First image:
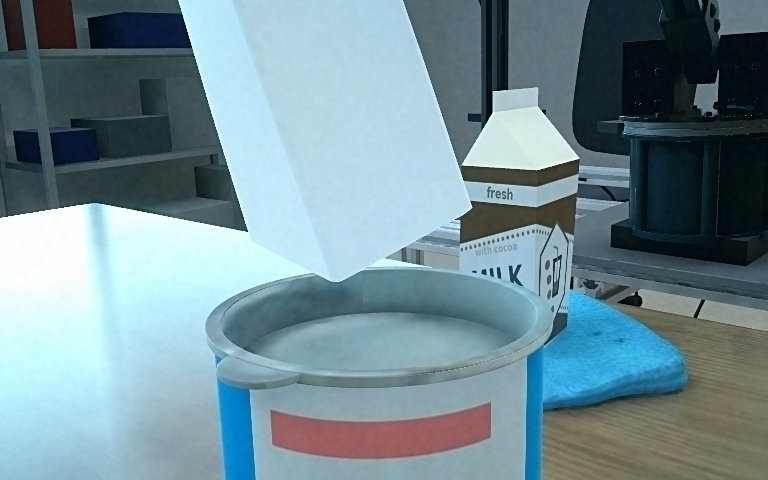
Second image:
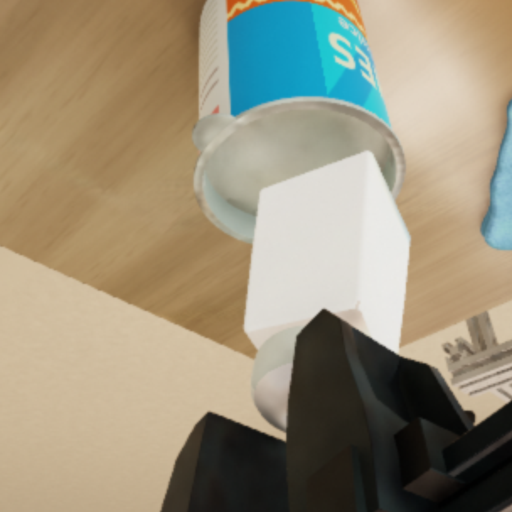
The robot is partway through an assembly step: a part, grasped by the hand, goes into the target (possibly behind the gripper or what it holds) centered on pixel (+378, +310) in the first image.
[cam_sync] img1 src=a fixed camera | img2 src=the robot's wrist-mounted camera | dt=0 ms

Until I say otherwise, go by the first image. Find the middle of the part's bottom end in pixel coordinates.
(355, 227)
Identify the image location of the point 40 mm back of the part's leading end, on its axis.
(292, 32)
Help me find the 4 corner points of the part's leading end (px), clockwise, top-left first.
(248, 241), (371, 178), (475, 210), (335, 291)
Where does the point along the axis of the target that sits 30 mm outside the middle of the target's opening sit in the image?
(373, 157)
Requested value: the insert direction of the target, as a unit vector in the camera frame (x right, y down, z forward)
[0.03, 0.97, 0.22]
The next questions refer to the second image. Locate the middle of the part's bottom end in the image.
(333, 213)
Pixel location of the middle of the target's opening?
(300, 184)
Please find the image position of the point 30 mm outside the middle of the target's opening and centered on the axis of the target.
(310, 261)
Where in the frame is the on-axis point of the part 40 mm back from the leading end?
(325, 304)
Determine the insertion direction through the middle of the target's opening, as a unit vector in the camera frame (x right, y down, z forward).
[-0.09, -0.79, 0.61]
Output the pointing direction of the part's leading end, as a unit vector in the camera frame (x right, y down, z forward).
[0.10, -0.60, 0.80]
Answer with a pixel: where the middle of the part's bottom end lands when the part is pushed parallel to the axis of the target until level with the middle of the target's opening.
(327, 176)
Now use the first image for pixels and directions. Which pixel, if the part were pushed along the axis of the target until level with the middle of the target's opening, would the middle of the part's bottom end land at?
(358, 298)
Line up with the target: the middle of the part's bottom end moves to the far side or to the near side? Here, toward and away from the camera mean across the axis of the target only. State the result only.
near side
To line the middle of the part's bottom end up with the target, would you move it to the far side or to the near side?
near side
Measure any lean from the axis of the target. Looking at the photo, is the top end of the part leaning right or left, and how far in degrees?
Left, 14°
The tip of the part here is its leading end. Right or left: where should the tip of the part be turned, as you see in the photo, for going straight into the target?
left
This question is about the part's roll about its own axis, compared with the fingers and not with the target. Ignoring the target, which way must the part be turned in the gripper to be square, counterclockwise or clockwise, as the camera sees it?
It must be turned counterclockwise in the gripper.
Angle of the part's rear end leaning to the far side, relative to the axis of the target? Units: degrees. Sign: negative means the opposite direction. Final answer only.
-13
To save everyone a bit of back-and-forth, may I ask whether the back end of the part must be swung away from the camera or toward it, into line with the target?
Away
